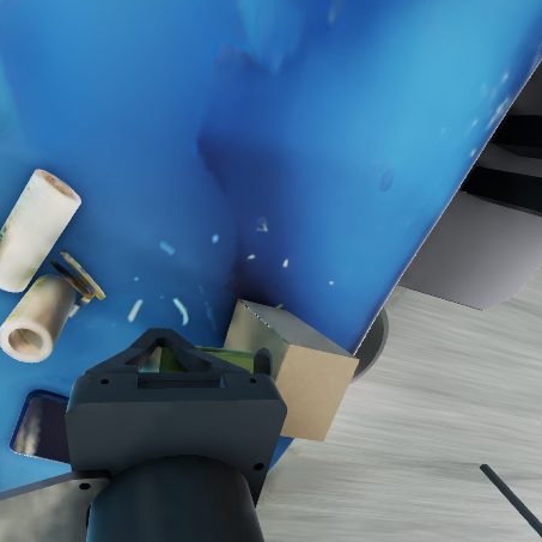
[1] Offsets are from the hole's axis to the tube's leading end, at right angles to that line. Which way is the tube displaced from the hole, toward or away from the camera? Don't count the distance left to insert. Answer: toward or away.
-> away

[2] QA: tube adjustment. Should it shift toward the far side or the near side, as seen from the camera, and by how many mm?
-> Near side, 7 mm

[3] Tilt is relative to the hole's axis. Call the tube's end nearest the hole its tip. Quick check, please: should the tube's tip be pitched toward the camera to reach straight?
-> No

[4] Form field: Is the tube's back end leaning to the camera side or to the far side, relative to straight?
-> The back end leans 13° to the far side.

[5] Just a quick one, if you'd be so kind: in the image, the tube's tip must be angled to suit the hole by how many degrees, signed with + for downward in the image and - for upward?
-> +5°

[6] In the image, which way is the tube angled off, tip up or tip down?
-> Tip up

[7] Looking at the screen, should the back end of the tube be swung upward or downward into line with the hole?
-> upward
